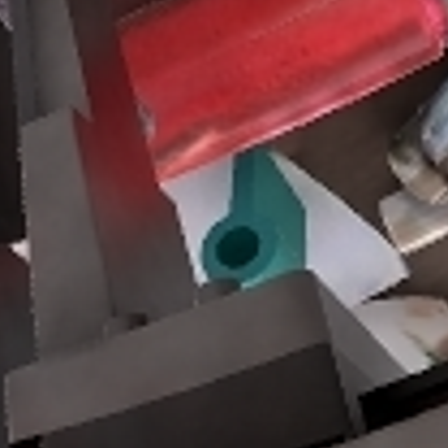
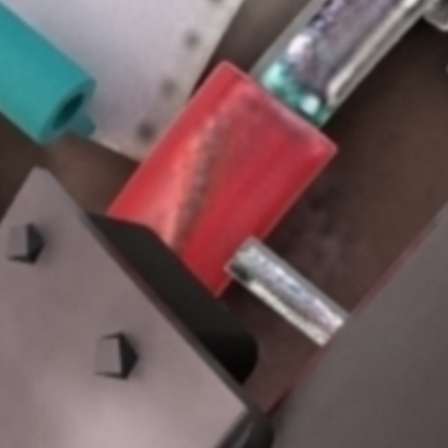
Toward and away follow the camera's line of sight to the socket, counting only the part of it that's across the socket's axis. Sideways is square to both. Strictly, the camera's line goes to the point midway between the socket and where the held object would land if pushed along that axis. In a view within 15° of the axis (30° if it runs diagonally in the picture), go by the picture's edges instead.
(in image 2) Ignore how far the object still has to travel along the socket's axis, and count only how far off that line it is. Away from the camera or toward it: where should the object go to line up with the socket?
Away from it
